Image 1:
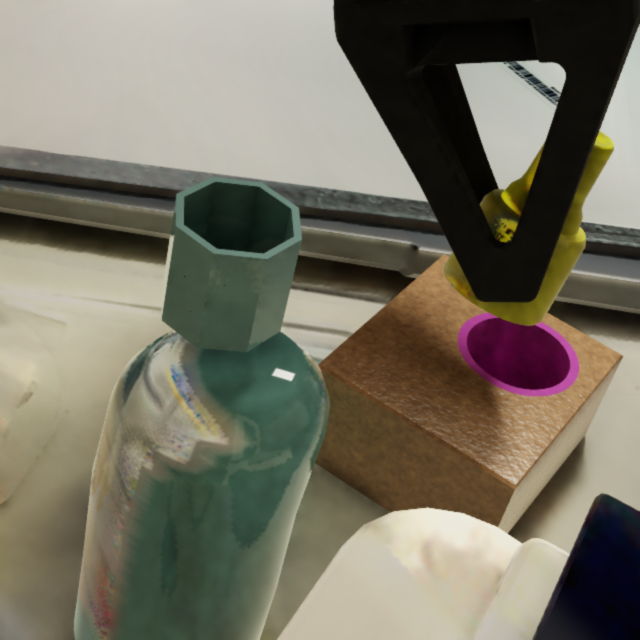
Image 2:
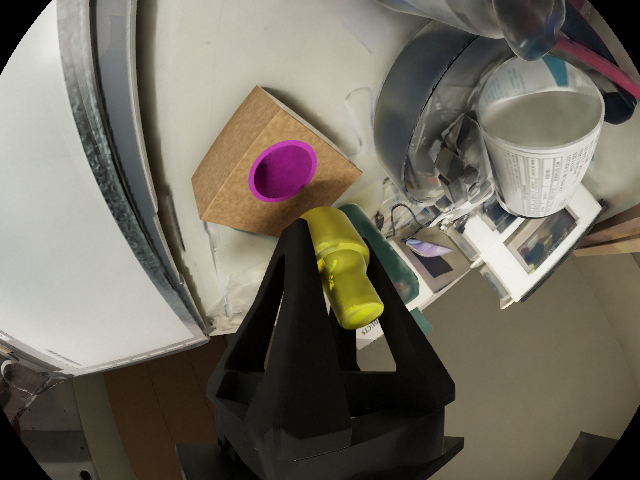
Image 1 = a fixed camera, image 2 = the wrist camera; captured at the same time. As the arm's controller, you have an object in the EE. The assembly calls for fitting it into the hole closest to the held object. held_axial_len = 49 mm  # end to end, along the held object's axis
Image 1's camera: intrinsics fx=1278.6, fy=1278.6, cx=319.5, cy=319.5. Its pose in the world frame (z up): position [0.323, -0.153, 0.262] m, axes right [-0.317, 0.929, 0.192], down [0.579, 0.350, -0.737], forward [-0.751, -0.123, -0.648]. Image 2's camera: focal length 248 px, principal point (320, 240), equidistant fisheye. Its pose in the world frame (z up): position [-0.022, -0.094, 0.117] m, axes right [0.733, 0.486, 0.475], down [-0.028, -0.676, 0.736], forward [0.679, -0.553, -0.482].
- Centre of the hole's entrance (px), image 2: (283, 173)
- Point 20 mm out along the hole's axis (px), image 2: (302, 201)
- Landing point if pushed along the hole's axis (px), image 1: (465, 366)
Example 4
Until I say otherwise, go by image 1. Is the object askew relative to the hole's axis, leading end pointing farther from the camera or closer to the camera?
Closer
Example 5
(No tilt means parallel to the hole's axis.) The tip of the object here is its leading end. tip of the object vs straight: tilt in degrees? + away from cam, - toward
-19°
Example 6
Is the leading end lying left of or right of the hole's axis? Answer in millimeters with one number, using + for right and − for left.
-12.2
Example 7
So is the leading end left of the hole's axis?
Yes
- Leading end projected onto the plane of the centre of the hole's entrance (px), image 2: (295, 196)
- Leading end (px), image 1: (491, 296)
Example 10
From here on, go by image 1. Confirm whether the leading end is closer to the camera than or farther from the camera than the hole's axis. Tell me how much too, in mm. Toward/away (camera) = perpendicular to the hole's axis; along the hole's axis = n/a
Closer, 14.3 mm
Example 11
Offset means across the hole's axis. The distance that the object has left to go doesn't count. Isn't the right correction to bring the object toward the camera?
No
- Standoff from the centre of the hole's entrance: 25.8 mm
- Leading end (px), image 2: (319, 232)
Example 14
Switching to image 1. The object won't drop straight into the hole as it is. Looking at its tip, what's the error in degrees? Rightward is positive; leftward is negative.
-9°
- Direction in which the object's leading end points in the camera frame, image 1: [-0.43, 0.82, 0.38]
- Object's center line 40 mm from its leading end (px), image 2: (352, 298)
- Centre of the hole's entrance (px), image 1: (518, 352)
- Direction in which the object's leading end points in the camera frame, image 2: [-0.29, -0.59, 0.76]
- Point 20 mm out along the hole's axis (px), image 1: (540, 298)
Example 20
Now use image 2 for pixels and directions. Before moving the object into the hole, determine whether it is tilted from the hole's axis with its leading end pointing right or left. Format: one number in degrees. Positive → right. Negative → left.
+4
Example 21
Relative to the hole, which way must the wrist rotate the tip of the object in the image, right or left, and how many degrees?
Left, 4 degrees
